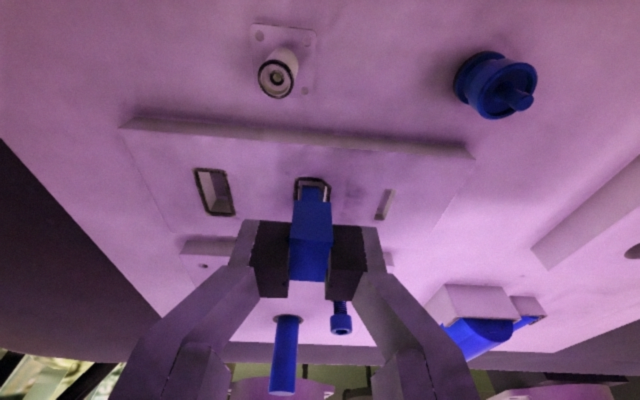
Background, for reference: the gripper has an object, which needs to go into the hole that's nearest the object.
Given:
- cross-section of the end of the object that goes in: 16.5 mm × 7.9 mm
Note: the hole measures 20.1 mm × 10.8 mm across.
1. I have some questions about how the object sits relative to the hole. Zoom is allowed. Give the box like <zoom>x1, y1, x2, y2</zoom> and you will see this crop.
<zoom>230, 130, 390, 290</zoom>
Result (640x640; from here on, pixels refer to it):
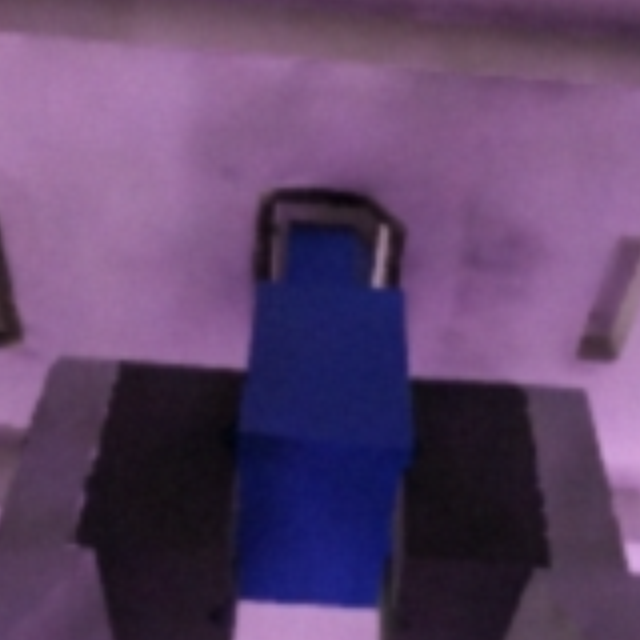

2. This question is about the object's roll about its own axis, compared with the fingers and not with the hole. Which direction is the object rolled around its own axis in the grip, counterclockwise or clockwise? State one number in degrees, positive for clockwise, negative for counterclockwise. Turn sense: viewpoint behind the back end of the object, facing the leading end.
1.2

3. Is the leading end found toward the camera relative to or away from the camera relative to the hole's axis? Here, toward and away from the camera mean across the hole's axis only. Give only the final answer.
Toward

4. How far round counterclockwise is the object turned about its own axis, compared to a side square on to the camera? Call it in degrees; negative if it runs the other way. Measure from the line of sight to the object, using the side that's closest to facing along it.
-2.3

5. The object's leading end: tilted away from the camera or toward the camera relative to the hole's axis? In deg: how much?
Away, 0.1°

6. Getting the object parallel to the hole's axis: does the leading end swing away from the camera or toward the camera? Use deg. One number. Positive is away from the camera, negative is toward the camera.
-0.1

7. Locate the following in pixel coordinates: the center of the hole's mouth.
(326,287)

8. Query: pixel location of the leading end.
(324,290)

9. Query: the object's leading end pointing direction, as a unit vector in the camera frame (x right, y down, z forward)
[0.00, -0.67, 0.74]

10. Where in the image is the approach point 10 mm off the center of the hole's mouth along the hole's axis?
(322,362)

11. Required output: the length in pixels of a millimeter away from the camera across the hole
7.5

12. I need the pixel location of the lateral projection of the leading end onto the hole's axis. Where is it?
(325,304)

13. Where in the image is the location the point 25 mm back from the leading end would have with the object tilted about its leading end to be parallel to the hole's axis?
(313,517)

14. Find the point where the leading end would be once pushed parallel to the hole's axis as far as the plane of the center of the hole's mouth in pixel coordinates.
(325,273)
